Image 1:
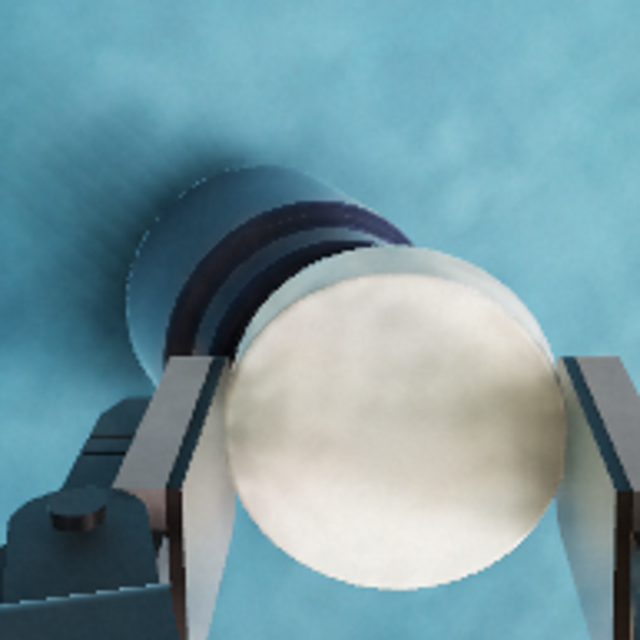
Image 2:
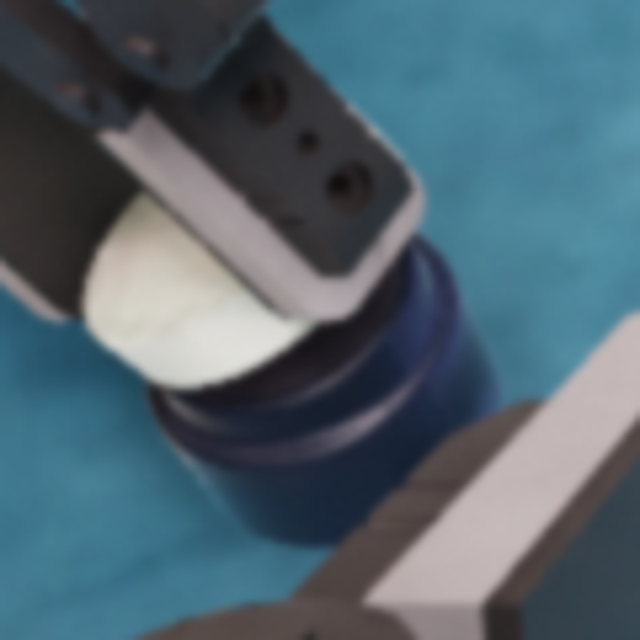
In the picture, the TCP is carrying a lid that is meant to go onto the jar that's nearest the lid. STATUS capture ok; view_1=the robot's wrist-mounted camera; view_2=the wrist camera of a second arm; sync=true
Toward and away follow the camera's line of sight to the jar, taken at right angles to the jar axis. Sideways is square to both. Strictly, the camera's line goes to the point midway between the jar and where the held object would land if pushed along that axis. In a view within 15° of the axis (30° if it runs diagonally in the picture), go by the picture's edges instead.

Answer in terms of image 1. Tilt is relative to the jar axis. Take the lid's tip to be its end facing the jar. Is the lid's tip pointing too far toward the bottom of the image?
No
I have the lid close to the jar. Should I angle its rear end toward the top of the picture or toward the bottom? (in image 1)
Top
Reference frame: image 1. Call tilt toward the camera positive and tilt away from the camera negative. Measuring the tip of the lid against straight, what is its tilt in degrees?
-16°
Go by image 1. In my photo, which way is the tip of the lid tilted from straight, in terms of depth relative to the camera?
Away from the camera
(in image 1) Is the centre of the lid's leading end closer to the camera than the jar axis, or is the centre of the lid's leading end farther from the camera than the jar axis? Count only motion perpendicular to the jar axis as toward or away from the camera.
farther
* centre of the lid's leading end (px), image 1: (393, 397)
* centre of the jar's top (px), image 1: (338, 373)
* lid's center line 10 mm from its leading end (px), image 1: (394, 436)
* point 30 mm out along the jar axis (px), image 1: (446, 477)
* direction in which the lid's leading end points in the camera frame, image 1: [0.05, -0.23, 0.97]
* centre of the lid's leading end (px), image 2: (275, 259)
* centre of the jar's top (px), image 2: (277, 295)
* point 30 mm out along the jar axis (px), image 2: (196, 164)
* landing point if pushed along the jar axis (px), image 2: (299, 300)
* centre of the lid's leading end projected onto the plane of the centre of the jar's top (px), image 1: (361, 368)
